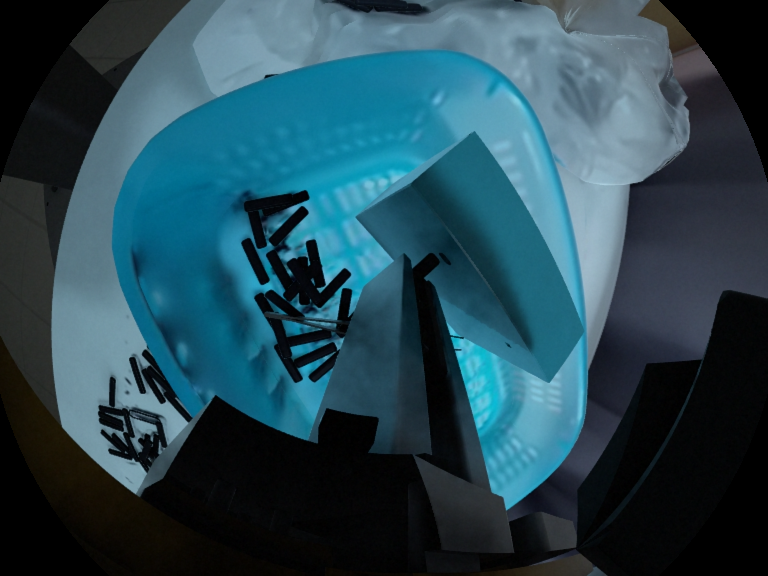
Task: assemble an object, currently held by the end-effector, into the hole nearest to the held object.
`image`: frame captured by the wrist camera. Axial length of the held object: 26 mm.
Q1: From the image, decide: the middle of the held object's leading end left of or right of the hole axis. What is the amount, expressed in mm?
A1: 2.8 mm left
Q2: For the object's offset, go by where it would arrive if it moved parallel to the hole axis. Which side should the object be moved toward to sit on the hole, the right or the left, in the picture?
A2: right
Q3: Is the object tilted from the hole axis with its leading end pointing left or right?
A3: Right
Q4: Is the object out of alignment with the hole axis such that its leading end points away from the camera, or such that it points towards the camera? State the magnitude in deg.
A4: 15 deg towards
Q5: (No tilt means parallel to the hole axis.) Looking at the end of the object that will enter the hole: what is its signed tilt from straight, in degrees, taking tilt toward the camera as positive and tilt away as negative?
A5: 15°
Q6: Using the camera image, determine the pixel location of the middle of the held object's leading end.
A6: [436, 256]
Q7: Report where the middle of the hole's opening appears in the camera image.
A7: [445, 258]
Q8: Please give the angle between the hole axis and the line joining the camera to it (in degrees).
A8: 70
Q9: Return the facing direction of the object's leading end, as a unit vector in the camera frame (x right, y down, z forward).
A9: [0.73, -0.67, -0.15]
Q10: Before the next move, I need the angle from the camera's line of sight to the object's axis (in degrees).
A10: 86
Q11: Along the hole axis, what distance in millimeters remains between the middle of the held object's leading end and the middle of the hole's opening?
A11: 1.5 mm
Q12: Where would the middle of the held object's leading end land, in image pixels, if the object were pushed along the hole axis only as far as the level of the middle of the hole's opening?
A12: [439, 253]
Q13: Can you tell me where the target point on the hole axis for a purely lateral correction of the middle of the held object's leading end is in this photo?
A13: [442, 261]
